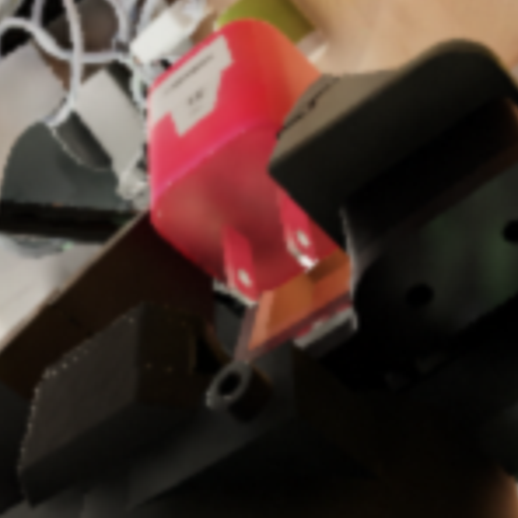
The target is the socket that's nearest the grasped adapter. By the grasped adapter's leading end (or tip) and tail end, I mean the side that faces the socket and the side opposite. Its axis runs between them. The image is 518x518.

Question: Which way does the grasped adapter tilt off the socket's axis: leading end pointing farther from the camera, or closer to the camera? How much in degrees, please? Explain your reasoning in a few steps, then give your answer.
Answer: If it were straight, the grasped adapter would be seen about 75° from end-on
It's seen about 56° from end-on
Its tail end leans 75 - 56 = 19° closer to the camera, so its leading end points farther from the camera
Answer: Farther, 19°
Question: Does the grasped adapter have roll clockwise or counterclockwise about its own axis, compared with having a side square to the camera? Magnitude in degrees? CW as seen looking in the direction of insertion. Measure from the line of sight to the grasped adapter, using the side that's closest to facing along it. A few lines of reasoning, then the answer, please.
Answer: Across its leading end, its midline runs from [258, 233] to [353, 165]
Square to the camera, that would run from [263, 246] to [345, 154]
So it's rolled about 22° clockwise
Answer: Clockwise, 22°
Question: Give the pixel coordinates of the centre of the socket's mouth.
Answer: [342, 242]
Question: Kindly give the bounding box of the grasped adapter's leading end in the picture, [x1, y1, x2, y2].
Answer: [248, 112, 372, 297]
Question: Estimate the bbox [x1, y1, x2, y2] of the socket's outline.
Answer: [265, 164, 415, 331]
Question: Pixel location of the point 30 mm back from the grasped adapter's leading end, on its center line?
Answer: [205, 112]
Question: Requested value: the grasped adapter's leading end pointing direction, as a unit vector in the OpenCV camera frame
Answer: [0.64, 0.63, 0.45]
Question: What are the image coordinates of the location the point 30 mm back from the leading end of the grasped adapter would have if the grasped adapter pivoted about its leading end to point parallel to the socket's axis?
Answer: [213, 83]
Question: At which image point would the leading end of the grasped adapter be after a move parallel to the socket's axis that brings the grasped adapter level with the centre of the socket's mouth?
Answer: [335, 239]
